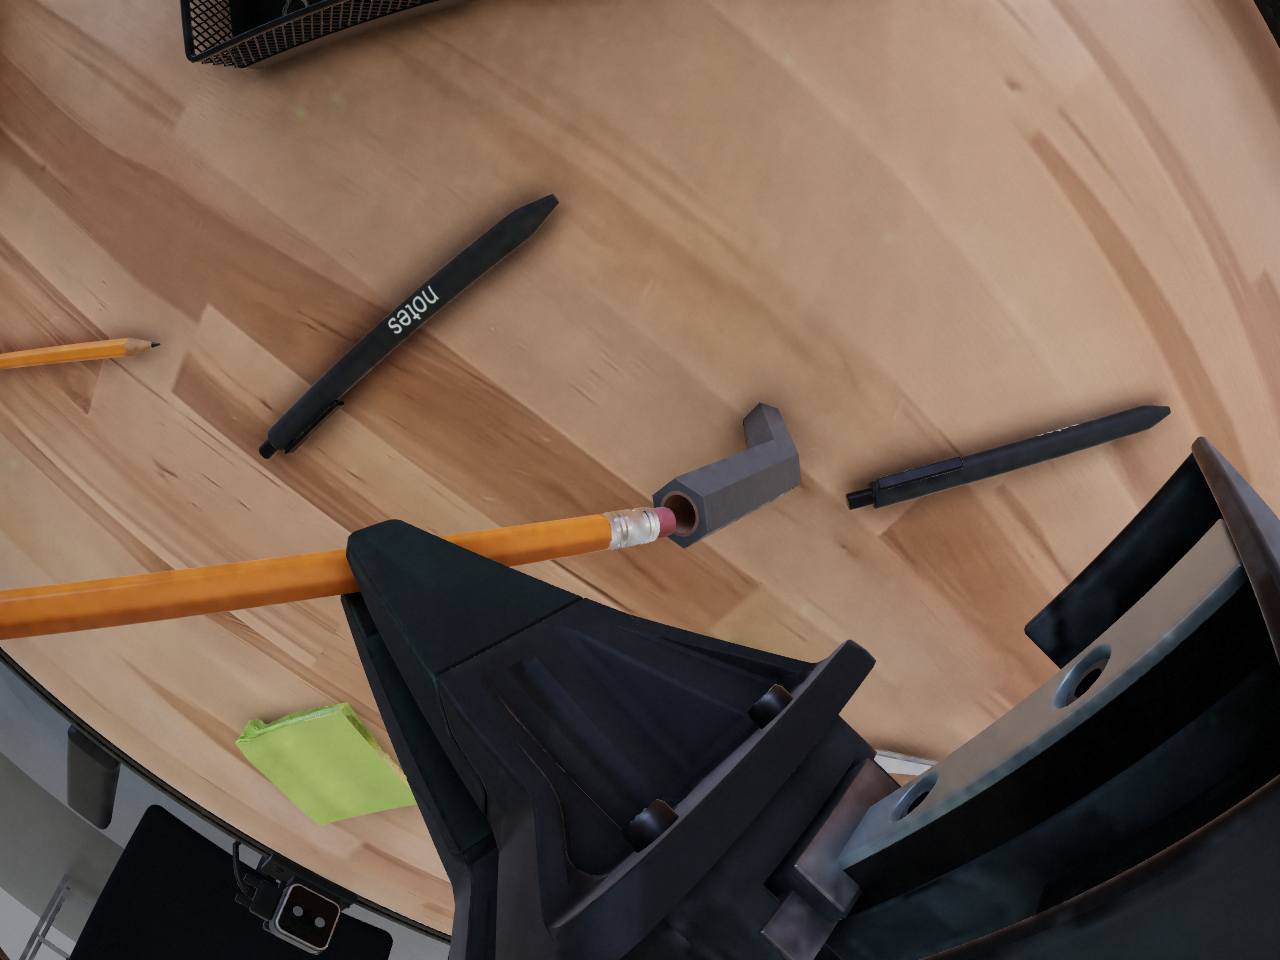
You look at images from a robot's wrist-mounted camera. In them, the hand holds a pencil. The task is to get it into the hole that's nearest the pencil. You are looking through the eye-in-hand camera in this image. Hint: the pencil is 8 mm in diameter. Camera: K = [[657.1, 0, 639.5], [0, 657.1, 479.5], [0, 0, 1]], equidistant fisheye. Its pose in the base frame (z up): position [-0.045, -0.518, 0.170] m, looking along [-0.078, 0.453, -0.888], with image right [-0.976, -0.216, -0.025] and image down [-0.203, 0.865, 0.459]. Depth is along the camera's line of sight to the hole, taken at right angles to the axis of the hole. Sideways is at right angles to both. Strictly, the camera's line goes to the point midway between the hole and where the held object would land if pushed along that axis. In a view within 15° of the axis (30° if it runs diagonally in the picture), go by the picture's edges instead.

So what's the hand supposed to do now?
Swing the pencil's rear end 11.7° down in the image and 7.5° closer to the camera, pivoting on its leading end. Then push it straight in.

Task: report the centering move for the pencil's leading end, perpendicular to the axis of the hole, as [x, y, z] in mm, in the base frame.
[0.3, -0.2, -0.2]

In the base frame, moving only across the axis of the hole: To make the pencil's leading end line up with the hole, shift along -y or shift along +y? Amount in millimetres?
0.2 mm -y

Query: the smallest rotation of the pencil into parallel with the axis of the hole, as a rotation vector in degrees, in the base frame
[-2, -14, 1]

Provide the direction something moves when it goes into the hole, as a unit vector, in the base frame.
[-0.63, 0.00, -0.78]
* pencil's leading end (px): [667, 521]
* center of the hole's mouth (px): [679, 513]
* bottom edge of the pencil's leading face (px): [671, 535]
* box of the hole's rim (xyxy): [663, 494, 695, 533]
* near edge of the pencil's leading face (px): [676, 516]
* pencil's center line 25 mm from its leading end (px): [574, 536]

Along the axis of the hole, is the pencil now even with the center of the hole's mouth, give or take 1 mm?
no
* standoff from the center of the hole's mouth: 4.7 mm
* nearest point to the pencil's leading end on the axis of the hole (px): [666, 519]
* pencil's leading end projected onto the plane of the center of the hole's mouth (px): [680, 515]
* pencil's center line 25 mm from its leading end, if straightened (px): [591, 556]
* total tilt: 13.9°
